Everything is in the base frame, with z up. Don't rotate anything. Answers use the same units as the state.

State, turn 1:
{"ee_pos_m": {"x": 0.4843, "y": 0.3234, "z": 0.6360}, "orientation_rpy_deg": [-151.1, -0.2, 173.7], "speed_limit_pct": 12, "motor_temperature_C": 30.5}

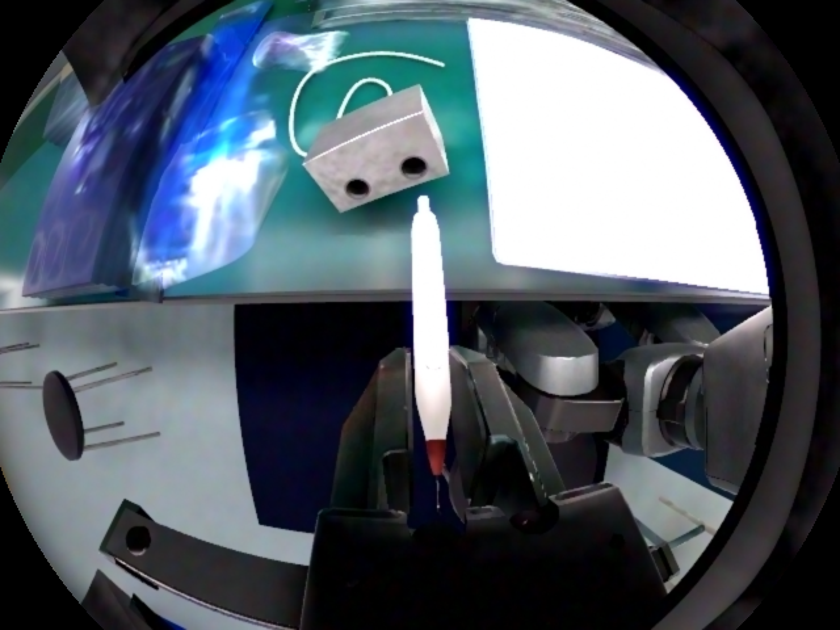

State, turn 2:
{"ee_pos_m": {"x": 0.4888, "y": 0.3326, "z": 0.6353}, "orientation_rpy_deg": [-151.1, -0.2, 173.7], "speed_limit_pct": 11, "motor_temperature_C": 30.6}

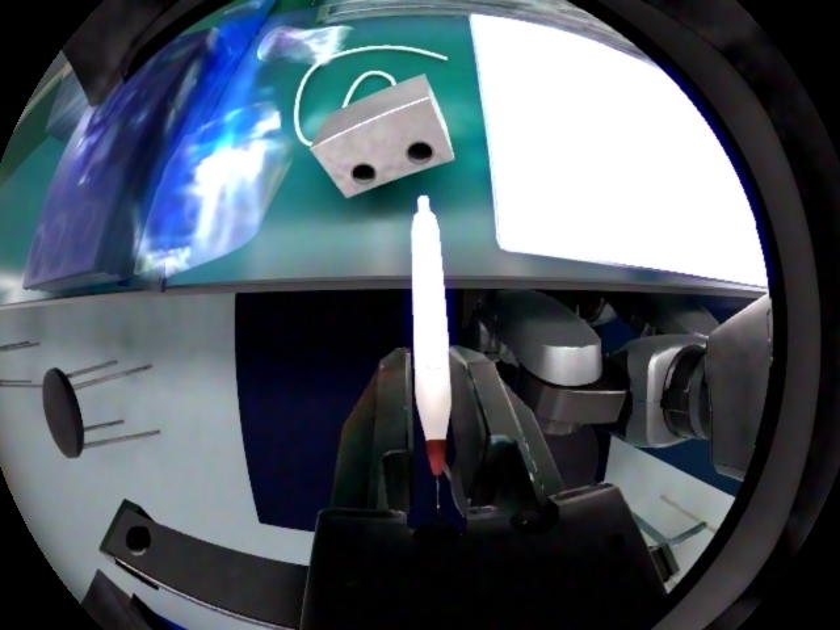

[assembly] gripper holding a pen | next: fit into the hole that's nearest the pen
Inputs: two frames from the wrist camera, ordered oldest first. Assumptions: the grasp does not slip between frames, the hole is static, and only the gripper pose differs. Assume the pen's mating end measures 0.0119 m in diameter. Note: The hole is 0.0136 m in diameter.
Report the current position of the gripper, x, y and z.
{"x": 0.4888, "y": 0.3326, "z": 0.6353}
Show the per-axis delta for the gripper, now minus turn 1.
{"x": 0.0045, "y": 0.0092, "z": -0.0007}
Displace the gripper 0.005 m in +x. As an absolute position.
{"x": 0.4938, "y": 0.3326, "z": 0.6353}
